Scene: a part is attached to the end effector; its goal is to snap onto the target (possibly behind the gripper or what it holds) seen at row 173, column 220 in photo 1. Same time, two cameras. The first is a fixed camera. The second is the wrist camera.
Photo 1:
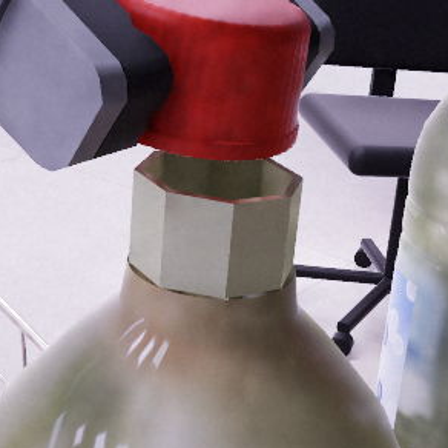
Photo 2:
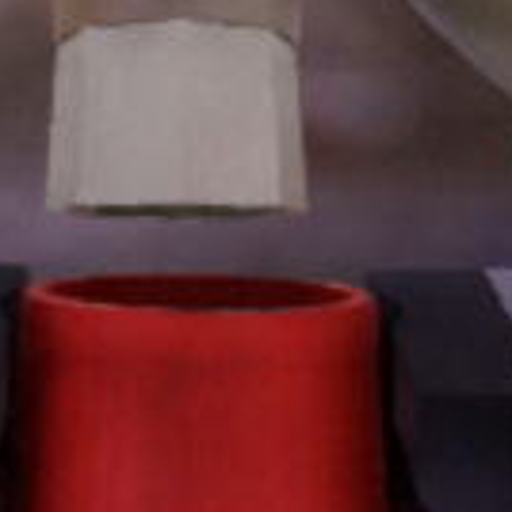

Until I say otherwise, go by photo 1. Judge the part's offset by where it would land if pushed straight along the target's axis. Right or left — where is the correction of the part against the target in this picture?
Right

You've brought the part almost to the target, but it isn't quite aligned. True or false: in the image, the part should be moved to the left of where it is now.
False

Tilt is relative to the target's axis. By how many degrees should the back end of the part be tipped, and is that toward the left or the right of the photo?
3.8°, toward the left.

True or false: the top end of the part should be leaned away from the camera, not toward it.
True

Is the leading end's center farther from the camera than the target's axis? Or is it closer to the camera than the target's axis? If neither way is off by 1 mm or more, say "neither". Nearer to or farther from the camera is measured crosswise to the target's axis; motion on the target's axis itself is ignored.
farther

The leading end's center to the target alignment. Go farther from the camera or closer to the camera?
closer
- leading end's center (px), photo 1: (195, 121)
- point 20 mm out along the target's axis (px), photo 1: (230, 40)
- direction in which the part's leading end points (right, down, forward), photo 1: [-0.22, 0.87, 0.45]
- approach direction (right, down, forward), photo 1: [-0.15, 0.90, 0.41]
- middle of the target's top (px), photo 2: (175, 212)
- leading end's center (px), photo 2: (197, 290)
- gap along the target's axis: 6 mm
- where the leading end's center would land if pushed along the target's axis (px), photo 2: (196, 207)
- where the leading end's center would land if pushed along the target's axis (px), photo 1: (193, 159)

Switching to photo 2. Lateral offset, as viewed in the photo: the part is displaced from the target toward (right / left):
Right

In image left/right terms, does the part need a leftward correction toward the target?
Yes

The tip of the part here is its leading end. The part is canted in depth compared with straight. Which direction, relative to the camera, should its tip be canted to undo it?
Away from the camera
